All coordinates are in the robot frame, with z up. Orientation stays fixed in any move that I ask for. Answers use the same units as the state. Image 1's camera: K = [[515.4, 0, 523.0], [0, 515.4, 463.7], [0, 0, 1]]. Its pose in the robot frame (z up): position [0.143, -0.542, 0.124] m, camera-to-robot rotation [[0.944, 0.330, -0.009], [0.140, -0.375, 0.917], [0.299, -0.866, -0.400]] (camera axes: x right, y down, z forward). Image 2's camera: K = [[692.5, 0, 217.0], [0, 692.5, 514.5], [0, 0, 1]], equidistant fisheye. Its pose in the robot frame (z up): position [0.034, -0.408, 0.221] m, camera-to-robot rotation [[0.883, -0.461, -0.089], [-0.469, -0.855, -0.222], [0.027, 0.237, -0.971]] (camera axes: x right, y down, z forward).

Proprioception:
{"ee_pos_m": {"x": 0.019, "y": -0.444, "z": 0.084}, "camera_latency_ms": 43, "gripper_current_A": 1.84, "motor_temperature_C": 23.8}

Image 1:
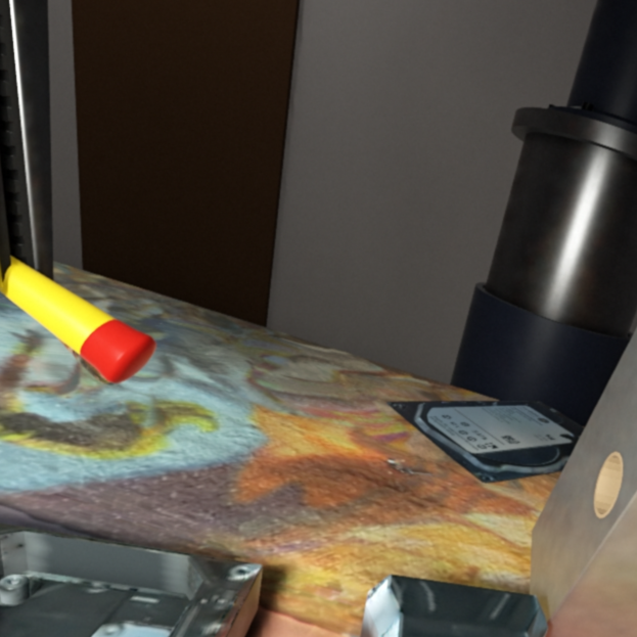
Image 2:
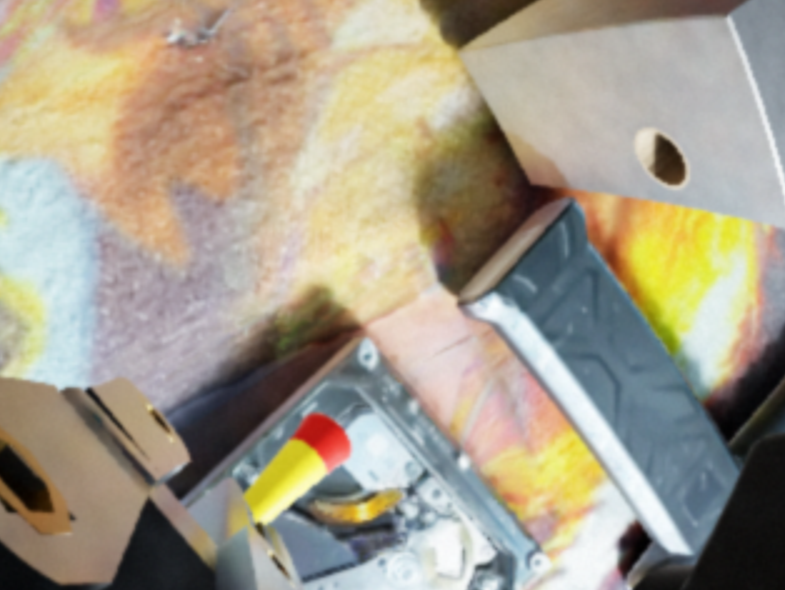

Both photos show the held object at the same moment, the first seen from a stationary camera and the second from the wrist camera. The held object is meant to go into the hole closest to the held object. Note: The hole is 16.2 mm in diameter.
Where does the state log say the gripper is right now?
{"x": 0.019, "y": -0.444, "z": 0.084}
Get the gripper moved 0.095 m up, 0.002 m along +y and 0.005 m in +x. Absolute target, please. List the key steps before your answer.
Now at {"x": 0.019, "y": -0.444, "z": 0.084}
Move by {"x": 0.005, "y": 0.002, "z": 0.095}
x: 0.019 + 0.005 = 0.024
y: -0.444 + 0.002 = -0.442
z: 0.084 + 0.095 = 0.179
Final answer: {"x": 0.024, "y": -0.442, "z": 0.179}
